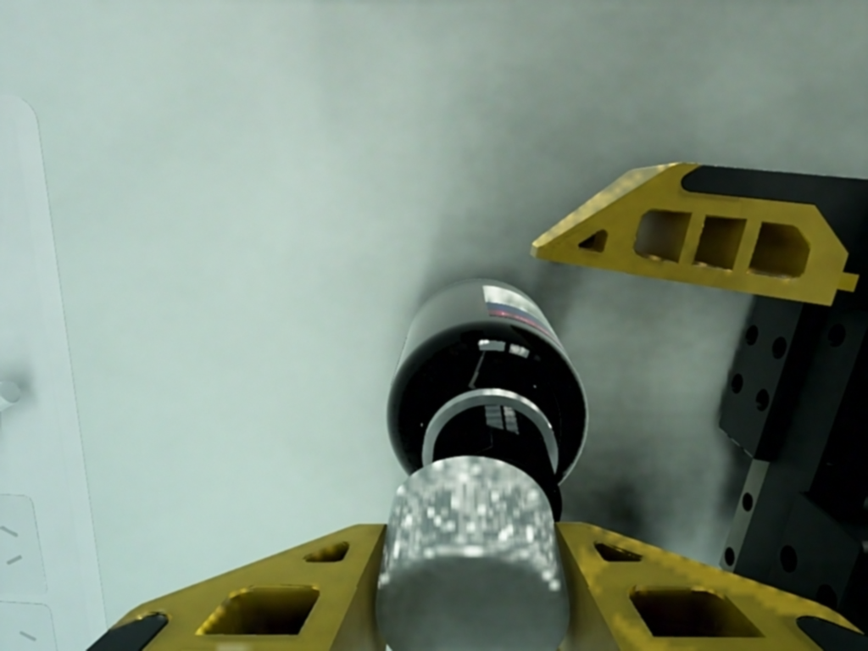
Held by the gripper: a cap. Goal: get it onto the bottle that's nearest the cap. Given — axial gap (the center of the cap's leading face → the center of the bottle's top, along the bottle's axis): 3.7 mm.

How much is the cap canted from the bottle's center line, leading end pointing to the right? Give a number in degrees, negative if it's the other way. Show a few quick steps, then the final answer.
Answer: Leading end at [469, 522]
10 mm back along its center line: [470, 569]
If it were straight, that would be at [470, 560]
The difference has a component of 0.6 px to the left
At about 6.58 px/mm, that's 0.6 / 6.58 = 0.1 mm
Its rear end leans asin(0.1 / 10) = 1° that way, so its leading end points to the right
Final answer: 1
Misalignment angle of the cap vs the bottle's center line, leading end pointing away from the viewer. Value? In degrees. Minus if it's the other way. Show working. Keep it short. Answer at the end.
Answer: Leading end at [469, 522]
10 mm back along its center line: [470, 569]
If it were straight, that would be at [470, 560]
The difference has a component of 9.1 px away from the viewer
At about 5.67 px/mm, that's 9.1 / 5.67 = 1.6 mm
Its rear end leans asin(1.6 / 10) = 9° that way, so its leading end points toward the viewer
Final answer: -9
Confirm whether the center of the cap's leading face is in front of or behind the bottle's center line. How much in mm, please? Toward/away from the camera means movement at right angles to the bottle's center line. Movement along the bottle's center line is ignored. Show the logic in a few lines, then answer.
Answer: Leading end at [469, 522], bottle at [494, 507]
Gap along the axis ≈ 3.7 mm
Pushed straight on, it lands at [469, 509]
Its miss has a component of 1.7 px away from the viewer
Scale that way ≈ 5.09 px/mm
Offset = 1.7 / 5.09 = 0.3 mm
Final answer: 0.3 mm behind
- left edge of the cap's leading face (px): [389, 524]
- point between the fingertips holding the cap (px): [470, 549]
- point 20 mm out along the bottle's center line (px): [502, 587]
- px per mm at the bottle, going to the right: 5.8
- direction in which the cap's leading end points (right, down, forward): [0.04, -0.41, 0.91]
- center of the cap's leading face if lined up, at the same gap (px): [495, 519]
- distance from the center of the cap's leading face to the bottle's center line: 4.4 mm
